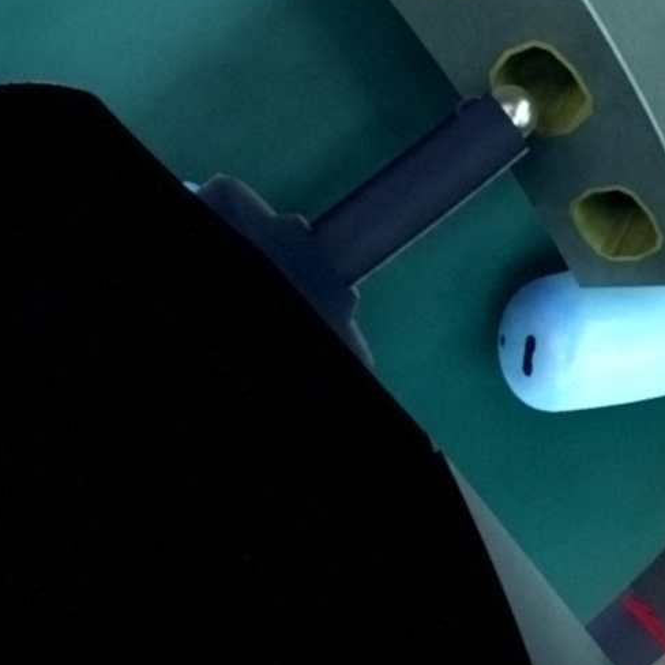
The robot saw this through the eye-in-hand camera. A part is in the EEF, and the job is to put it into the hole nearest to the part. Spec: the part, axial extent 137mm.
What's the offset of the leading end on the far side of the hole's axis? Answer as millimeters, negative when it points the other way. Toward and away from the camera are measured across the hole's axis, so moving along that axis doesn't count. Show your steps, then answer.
Leading end at [531, 96], hole at [539, 91]
Gap along the axis ≈ 2.1 mm
Pushed straight in, it lands at [537, 88]
Its miss has a component of 1.2 px towards the camera
Scale that way ≈ 5.24 px/mm
Offset = 1.2 / 5.24 = 0.2 mm
Final answer: -0.2

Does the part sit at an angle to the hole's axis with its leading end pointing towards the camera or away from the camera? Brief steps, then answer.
If it were straight, the part would be seen about 44° from end-on
It's seen about 71° from end-on
Its back end leans 71 - 44 = 27° away from the camera, so its leading end points towards the camera
Final answer: towards

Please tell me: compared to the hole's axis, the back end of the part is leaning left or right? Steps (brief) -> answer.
Leading end at [531, 96]
30 mm back along its center line: [358, 233]
If it were straight, that would be at [408, 249]
The difference has a component of 52.7 px left
At about 8.3 px/mm, that's 52.7 / 8.3 = 6.3 mm
Its back end leans asin(6.3 / 30) = 12° that way, so its leading end points right
Final answer: left
